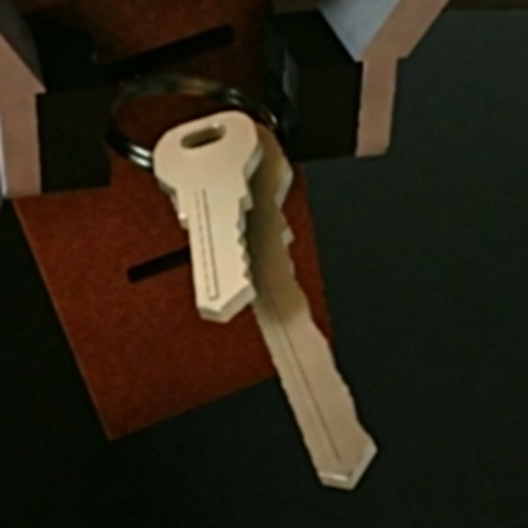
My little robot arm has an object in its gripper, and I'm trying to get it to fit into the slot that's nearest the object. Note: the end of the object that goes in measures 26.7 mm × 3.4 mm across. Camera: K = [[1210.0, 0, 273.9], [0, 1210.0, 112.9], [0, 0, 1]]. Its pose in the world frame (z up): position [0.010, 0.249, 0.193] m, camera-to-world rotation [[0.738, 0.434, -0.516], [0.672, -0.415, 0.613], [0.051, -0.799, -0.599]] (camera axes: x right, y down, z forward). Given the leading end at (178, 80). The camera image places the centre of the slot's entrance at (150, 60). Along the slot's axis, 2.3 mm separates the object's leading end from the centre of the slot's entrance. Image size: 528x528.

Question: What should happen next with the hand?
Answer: Swing the object's back end 4.7 degrees to the right and 8.3 degrees further from the camera, pivoting on its leading end. Turn it 21.6 degrees anticlockwise, as seen from its back end. Move the object 2.4 mm to the left and 4.1 mm nearer to the camera. Then push it straight in.
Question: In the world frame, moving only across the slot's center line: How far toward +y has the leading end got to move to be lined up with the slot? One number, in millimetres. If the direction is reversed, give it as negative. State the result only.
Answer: -3.3
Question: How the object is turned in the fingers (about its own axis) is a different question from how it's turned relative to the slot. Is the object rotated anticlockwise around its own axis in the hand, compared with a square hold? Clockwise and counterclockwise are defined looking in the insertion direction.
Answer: No
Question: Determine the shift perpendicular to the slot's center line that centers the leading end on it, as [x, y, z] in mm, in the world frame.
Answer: [-1.7, -3.3, 2.9]
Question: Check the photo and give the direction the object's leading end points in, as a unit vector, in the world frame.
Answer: [-0.82, 0.57, -0.10]
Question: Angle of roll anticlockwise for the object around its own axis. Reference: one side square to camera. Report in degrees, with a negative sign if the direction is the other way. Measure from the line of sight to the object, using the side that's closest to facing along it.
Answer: -24.2
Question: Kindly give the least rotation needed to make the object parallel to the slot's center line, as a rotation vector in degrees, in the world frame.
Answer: [3, 5, 7]
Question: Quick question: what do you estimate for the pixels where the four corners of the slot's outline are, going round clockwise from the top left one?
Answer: (61, 79), (232, 21), (236, 42), (68, 100)
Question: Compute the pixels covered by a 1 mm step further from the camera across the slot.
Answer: 5.2
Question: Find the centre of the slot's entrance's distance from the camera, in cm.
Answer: 18.6 cm
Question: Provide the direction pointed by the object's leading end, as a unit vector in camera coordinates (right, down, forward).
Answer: [-0.22, -0.51, 0.83]
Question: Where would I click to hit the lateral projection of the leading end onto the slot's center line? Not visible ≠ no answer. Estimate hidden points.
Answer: (154, 68)
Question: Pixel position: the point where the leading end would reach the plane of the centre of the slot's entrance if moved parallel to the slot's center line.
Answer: (174, 72)
